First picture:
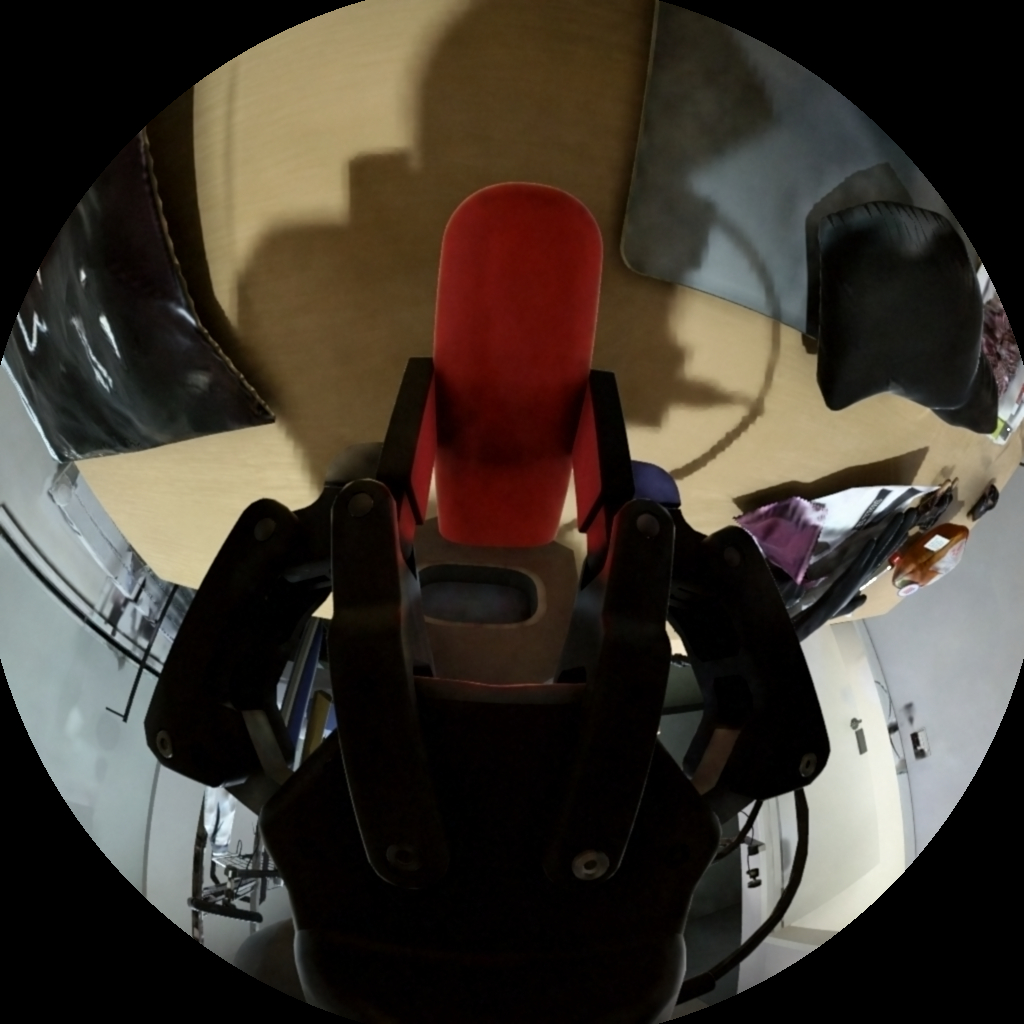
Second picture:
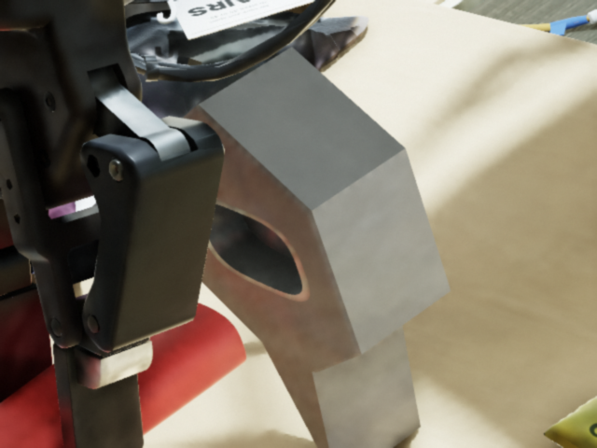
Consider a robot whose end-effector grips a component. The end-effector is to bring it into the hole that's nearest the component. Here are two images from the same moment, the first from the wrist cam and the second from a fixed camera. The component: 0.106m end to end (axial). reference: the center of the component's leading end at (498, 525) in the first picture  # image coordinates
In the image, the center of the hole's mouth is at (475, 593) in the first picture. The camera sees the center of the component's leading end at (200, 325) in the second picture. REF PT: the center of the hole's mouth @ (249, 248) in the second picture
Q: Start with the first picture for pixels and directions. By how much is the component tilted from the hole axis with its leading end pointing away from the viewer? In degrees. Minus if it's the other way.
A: 1
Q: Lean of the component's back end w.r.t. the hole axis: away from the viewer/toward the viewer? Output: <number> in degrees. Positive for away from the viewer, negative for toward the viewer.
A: -1
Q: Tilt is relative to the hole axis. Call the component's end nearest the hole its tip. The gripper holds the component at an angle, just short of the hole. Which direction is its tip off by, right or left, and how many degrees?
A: Right, 4 degrees
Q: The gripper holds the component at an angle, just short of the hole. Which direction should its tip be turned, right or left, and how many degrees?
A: Left, 4 degrees
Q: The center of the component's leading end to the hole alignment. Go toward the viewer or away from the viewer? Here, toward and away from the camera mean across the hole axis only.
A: Toward
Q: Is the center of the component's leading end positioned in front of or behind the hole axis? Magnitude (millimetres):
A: Behind, 17 mm
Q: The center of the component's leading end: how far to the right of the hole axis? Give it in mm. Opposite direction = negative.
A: 4
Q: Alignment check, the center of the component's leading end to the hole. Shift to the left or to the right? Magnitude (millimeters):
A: Left, 4 mm
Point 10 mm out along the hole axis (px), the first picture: (477, 578)
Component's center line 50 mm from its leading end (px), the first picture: (507, 402)
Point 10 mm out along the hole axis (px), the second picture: (222, 265)
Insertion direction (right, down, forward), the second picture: [0.76, -0.50, 0.42]
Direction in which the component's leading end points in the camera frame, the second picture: [0.71, -0.51, 0.48]
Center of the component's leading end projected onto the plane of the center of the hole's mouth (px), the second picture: (254, 288)
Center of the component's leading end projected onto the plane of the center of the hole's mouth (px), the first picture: (492, 559)
